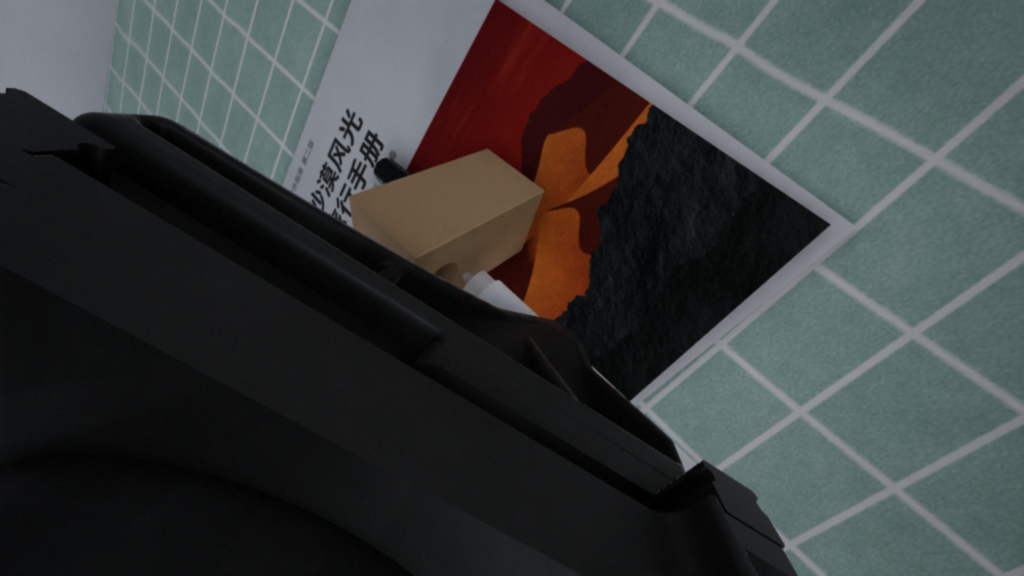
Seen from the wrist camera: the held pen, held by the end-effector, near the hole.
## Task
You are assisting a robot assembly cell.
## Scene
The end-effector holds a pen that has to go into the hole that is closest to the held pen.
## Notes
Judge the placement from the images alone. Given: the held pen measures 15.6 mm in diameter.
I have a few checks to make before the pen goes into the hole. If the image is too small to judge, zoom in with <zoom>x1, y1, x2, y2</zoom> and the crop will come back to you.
<zoom>410, 220, 520, 330</zoom>
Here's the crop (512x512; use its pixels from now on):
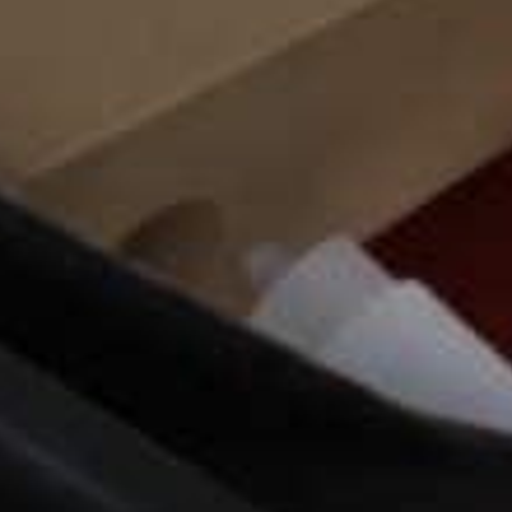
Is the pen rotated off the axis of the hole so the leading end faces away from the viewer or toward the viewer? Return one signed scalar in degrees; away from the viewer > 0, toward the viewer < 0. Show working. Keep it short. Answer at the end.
If it were straight, the pen would be seen about 66° from end-on
It's seen about 70° from end-on
Its rear end leans 70 - 66 = 4° away from the viewer, so its leading end points toward the viewer
Answer: -4
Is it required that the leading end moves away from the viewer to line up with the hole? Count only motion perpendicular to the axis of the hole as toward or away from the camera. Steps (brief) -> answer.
Leading end at (250, 247), hole at (150, 275)
Gap along the axis ≈ 3.2 mm
Pushed straight in, it lands at (225, 224)
Its miss has a component of 20.0 px away from the viewer
Scale that way ≈ 4.99 px/mm
Offset = 20.0 / 4.99 = 4.0 mm
Answer: No
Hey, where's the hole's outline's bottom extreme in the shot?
(83, 346)
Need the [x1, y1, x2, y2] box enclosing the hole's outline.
[73, 198, 222, 349]
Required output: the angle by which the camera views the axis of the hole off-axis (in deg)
64°
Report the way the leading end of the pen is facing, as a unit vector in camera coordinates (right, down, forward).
[-0.72, -0.66, 0.22]
